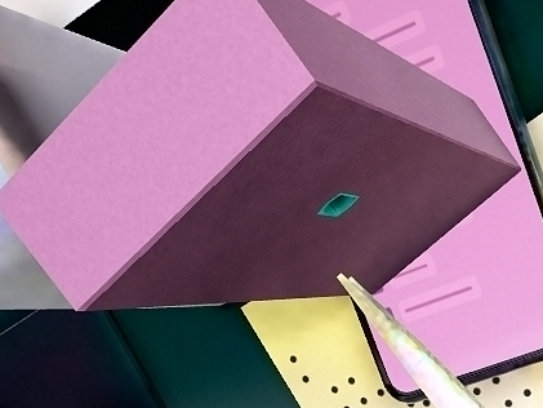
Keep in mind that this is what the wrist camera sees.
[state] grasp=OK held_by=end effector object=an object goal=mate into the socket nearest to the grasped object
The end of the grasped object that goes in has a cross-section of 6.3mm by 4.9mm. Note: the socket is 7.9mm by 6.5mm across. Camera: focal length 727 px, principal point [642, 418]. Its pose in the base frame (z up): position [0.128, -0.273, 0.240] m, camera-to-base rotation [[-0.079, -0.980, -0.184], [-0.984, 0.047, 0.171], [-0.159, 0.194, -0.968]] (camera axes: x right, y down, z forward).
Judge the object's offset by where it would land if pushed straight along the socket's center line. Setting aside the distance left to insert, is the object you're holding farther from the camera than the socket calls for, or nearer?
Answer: Nearer

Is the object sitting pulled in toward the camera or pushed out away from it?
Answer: Pulled in toward the camera, 9 mm.

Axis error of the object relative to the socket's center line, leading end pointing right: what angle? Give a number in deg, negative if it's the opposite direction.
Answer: -5

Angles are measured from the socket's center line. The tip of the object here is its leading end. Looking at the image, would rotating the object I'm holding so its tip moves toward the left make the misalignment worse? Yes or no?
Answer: Yes

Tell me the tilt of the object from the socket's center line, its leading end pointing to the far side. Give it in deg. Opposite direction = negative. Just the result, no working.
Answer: 1

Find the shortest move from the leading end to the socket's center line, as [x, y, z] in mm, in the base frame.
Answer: [1.9, -3.1, -12.0]

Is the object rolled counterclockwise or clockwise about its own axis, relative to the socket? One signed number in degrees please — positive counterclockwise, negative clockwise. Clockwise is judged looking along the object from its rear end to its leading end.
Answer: -12

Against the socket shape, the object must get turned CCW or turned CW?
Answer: CCW

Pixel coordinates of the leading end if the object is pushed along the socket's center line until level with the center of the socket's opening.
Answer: [295, 210]

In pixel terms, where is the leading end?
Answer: [344, 276]

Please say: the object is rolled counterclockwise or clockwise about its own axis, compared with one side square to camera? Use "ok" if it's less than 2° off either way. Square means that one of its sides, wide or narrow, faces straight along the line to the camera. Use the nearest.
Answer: counterclockwise

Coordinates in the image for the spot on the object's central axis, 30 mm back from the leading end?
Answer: [436, 381]

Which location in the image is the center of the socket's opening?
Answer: [338, 205]

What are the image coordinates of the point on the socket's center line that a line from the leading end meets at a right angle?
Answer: [383, 266]

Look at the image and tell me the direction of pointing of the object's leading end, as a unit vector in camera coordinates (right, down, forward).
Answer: [-0.65, -0.76, -0.06]

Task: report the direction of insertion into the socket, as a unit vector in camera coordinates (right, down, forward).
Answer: [-0.58, -0.81, -0.07]
